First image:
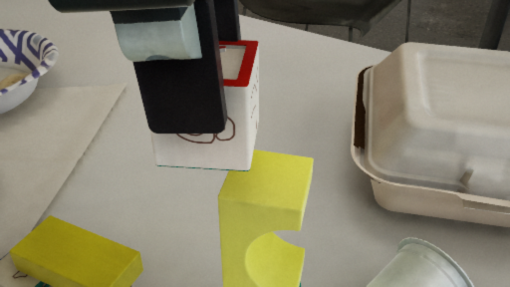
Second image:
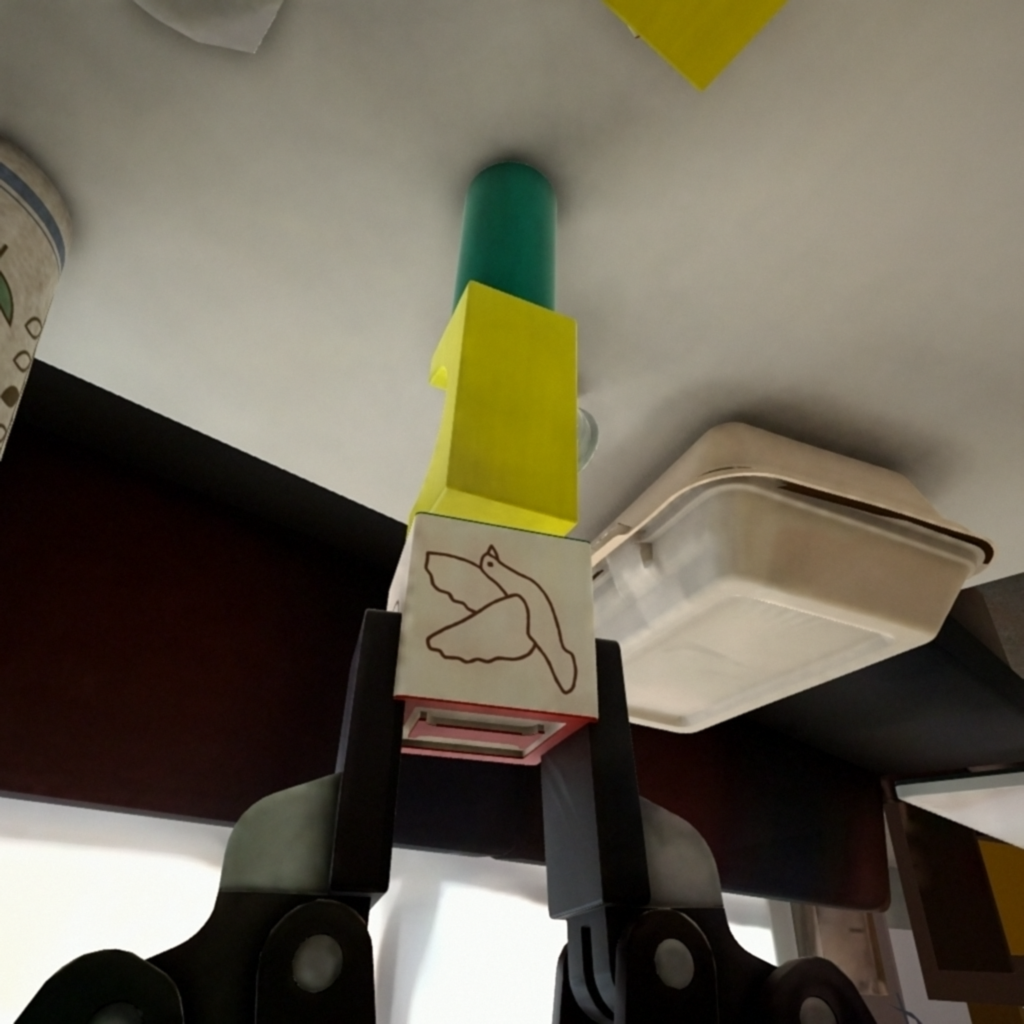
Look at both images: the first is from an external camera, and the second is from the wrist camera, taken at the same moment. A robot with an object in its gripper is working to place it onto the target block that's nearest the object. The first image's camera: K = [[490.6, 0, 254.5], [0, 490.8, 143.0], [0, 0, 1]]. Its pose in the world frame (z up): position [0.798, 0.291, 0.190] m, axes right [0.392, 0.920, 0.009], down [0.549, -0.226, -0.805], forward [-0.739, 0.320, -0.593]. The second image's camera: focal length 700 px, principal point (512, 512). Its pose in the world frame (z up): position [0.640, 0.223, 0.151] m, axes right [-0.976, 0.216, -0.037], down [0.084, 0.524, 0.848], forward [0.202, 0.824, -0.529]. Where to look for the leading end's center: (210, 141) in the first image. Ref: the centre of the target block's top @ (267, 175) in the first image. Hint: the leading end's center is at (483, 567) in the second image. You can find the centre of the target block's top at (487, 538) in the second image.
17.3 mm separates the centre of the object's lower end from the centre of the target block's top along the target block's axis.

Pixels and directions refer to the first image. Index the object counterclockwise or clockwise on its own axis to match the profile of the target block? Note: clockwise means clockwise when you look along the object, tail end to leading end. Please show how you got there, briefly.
Across its leading end, its midline runs from (166, 138) to (254, 143)
Matched to the target block, that would run from (168, 135) to (254, 146)
So it's rolled about 7° counterclockwise
=> Clockwise
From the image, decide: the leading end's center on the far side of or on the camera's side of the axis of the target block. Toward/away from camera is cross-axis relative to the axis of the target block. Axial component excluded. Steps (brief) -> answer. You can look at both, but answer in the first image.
The first image: leading end at (210, 141), target block at (267, 175)
The second image: leading end at (483, 567), target block at (487, 538)
Let g be the gap along the axis, d the offset away from the first image's camera, and s the offset to the right in the first image
s ≈ -19.7 mm
In the first image it looks 10.9 mm out along the axis: 0.76 g + 0.64 d + 0.05 s = 10.9
In the second image it looks -0.4 mm across the axis (right is positive): 1.0 d - 0.09 s = -0.4
Solving: g = 17.5 mm, d = -2.2 mm
=> Camera's side
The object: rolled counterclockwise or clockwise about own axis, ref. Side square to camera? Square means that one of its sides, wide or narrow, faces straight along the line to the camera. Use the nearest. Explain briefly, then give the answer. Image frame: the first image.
Across its leading end, its midline runs from (166, 138) to (254, 143)
Square to the camera, that would run from (165, 144) to (254, 137)
So it's rolled about 13° clockwise
=> Clockwise
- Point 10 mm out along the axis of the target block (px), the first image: (268, 153)
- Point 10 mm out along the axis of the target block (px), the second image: (485, 580)
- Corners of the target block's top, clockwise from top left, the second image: (445, 487), (580, 523), (521, 579), (402, 552)
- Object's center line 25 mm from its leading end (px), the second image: (476, 705)
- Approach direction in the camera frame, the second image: [0.04, -0.85, 0.53]
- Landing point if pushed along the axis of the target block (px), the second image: (489, 487)
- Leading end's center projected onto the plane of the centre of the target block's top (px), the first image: (212, 180)
